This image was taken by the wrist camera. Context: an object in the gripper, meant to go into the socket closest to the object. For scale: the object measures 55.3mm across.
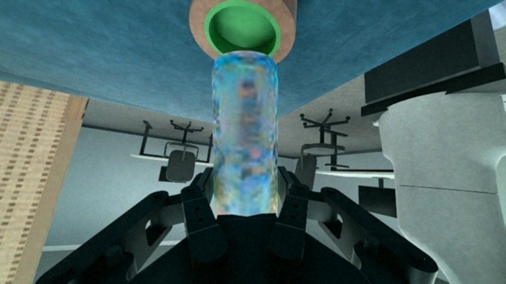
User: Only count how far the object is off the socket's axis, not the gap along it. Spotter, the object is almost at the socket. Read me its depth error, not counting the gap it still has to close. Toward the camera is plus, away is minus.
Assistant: +6.4 mm

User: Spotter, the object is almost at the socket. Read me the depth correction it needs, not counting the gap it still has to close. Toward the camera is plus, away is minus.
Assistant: -6.4 mm

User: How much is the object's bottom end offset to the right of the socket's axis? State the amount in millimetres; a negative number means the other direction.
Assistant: 4.9

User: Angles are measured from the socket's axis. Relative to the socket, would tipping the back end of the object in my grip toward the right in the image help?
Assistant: No

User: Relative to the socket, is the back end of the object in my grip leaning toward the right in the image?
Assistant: Yes

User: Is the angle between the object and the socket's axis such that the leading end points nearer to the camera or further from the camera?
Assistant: nearer

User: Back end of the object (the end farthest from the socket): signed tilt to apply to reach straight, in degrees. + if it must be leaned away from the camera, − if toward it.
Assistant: -14°

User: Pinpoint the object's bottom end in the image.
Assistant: (245, 64)

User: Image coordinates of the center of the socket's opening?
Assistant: (242, 39)

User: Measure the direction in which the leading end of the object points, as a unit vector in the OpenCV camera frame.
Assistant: [0.00, -1.00, -0.05]

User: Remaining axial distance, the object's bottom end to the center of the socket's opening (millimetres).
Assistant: 30.6 mm

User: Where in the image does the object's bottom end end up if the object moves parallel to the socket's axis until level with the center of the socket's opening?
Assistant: (248, 34)

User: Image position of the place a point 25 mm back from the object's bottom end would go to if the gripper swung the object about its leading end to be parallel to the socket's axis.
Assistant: (241, 91)
